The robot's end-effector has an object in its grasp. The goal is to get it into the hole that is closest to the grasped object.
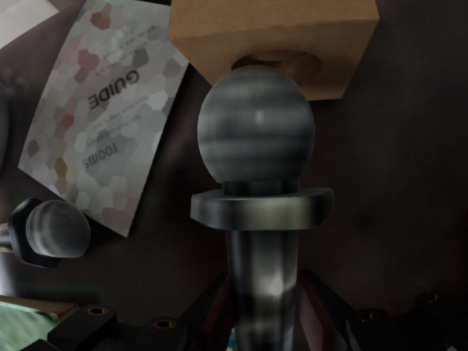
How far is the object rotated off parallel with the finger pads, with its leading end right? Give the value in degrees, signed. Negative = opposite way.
1
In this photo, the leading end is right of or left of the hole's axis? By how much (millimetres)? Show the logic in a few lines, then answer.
Leading end at [254, 69], hole at [277, 69]
Gap along the axis ≈ 5.3 mm
Pushed straight in, it lands at [254, 59]
Its miss has a component of 22.6 px left
Scale that way ≈ 1.91 px/mm
Offset = 22.6 / 1.91 = 11.8 mm
Final answer: 11.8 mm left
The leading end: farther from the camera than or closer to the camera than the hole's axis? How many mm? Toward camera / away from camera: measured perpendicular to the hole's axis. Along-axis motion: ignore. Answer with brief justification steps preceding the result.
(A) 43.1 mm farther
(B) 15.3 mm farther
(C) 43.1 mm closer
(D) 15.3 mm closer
Leading end at [254, 69], hole at [277, 69]
Gap along the axis ≈ 5.3 mm
Pushed straight in, it lands at [254, 59]
Its miss has a component of 11.3 px closer to the camera
Scale that way ≈ 0.74 px/mm
Offset = 11.3 / 0.74 = 15.3 mm
Final answer: D
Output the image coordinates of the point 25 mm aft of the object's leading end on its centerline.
[255, 119]
